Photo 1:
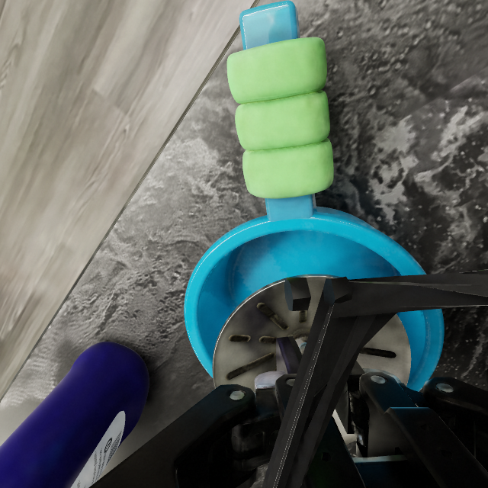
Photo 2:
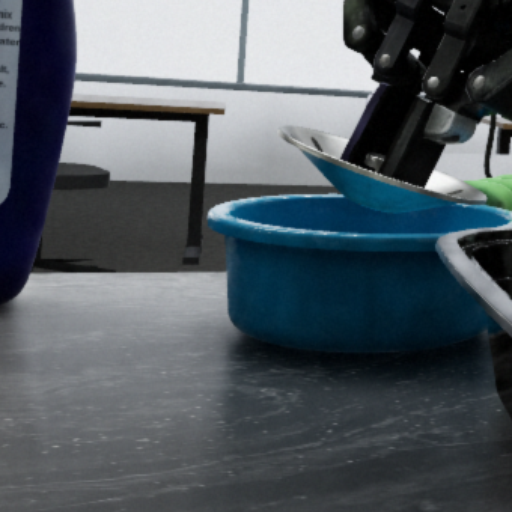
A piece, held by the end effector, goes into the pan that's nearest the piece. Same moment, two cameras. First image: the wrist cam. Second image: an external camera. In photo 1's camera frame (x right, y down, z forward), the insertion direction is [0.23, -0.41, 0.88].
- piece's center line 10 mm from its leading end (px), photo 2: (378, 182)
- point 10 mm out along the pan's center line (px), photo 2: (376, 187)
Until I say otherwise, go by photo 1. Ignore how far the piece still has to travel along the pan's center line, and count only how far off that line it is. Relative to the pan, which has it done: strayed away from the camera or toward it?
away
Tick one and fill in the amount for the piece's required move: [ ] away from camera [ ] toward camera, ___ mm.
Toward camera, 4 mm
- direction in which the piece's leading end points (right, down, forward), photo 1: [-0.01, -0.25, 0.97]
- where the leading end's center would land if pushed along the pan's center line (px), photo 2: (368, 213)
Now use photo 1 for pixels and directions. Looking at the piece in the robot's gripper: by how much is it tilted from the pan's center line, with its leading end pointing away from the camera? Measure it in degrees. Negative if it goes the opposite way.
11
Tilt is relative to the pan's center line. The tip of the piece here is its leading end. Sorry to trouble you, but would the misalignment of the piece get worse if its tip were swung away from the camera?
Yes
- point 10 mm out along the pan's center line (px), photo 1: (301, 349)
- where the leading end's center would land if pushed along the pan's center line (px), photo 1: (304, 342)
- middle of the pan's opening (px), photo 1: (303, 335)
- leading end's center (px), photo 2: (369, 206)
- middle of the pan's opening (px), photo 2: (375, 212)
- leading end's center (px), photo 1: (304, 346)
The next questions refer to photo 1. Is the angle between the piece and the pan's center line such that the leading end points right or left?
left
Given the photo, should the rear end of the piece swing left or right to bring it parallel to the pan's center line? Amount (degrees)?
left, 13°
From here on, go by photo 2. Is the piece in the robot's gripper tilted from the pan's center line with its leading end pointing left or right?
left
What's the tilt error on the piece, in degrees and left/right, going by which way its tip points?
17° left
